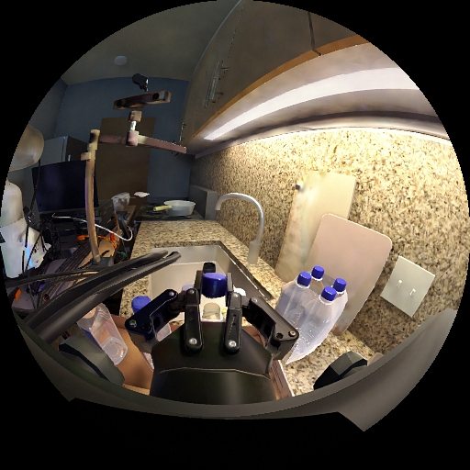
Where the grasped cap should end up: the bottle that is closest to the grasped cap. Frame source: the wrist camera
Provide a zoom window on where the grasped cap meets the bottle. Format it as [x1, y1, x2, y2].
[170, 260, 270, 360]
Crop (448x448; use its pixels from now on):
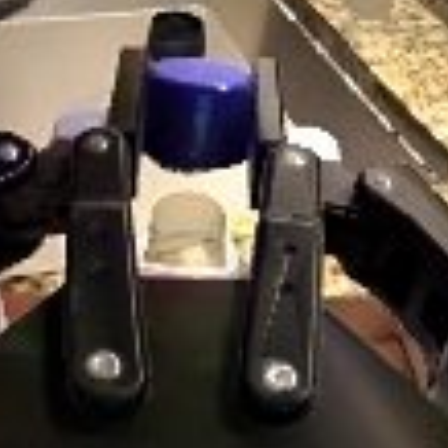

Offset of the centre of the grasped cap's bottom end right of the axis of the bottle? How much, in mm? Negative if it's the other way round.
-0.1

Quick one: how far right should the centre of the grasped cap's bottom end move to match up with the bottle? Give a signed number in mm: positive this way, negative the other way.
0.1

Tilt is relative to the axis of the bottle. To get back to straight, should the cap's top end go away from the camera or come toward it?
Toward

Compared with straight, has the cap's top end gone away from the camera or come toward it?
Away

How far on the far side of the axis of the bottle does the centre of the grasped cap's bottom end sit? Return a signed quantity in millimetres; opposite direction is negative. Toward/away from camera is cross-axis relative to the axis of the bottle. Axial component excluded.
-11.5

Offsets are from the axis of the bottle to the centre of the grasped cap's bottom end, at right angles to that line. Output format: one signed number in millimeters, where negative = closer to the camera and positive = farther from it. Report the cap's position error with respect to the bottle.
-11.5

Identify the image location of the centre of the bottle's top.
[188, 216]

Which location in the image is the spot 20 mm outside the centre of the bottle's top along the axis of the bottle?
[192, 168]

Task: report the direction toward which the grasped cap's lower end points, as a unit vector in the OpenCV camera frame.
[-0.11, 0.99, -0.01]

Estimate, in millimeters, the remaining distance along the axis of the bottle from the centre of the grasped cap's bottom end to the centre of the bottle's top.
37.1 mm

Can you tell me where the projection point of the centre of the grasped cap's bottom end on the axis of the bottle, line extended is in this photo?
[196, 122]

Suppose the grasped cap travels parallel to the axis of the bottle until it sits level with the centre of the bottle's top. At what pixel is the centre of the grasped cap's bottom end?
[186, 243]
